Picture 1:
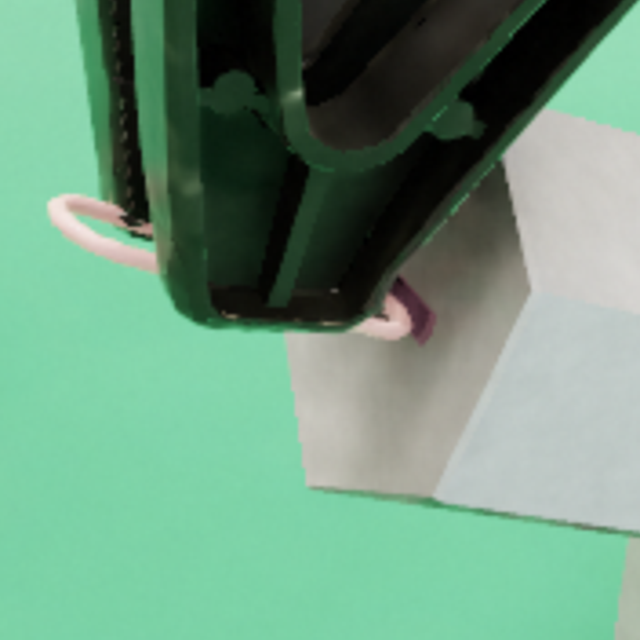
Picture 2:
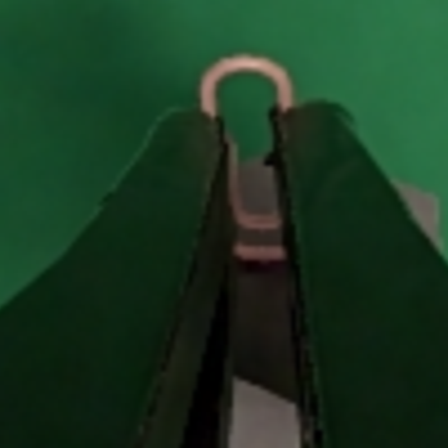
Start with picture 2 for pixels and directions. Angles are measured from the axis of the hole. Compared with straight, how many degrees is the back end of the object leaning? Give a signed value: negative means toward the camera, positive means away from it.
-4.2°

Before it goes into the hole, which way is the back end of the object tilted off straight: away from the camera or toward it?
The back end is tilted 4.2° toward the camera.

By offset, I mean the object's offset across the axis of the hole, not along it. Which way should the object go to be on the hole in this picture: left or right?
right

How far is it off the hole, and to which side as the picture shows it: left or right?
2.6 mm to the left
